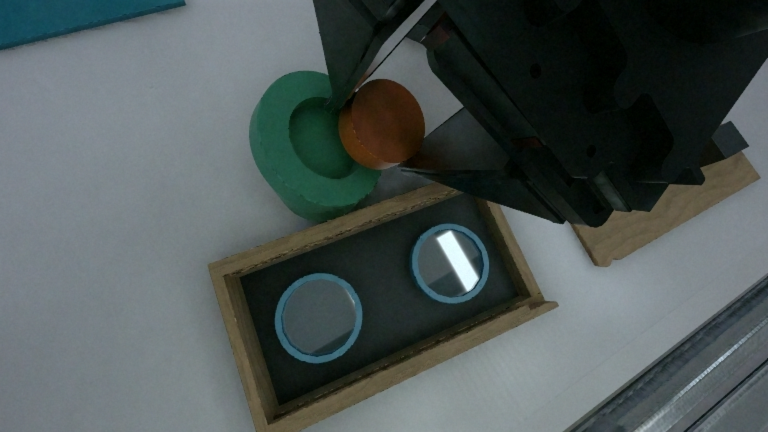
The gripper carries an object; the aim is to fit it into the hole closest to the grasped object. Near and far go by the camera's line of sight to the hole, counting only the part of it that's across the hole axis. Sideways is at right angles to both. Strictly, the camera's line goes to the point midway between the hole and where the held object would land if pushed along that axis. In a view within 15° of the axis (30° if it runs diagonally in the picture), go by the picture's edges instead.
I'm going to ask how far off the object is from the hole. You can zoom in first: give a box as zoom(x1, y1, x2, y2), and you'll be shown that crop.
zoom(270, 30, 470, 230)
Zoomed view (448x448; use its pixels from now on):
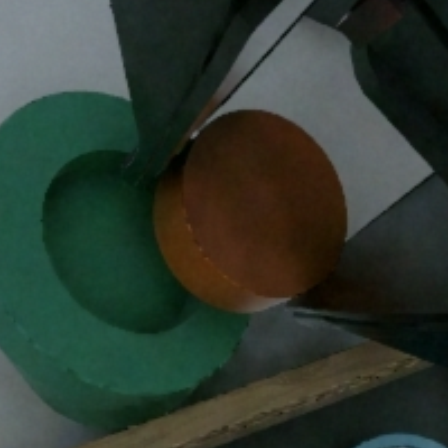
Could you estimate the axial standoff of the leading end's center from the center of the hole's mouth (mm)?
8.9 mm
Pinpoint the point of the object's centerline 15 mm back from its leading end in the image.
[270, 203]
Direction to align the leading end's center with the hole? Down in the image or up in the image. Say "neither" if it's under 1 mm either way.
Up
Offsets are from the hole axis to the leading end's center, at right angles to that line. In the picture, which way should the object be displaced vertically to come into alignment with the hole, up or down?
Up
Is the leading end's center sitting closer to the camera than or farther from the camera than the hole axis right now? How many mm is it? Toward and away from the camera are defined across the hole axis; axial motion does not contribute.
Farther, 17.2 mm
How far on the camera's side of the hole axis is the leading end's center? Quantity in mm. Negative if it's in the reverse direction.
-17.2
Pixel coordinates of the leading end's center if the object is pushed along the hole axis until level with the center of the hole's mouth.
[211, 241]
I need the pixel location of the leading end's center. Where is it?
[235, 227]
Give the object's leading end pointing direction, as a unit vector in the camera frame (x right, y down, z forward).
[-0.46, 0.06, 0.88]
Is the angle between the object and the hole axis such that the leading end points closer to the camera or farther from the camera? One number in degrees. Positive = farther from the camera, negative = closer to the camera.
11
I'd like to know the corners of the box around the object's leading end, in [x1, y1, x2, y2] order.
[152, 141, 308, 312]
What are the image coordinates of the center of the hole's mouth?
[133, 241]
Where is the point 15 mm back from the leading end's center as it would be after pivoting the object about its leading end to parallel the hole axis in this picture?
[281, 198]
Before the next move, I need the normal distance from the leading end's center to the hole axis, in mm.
19.3 mm
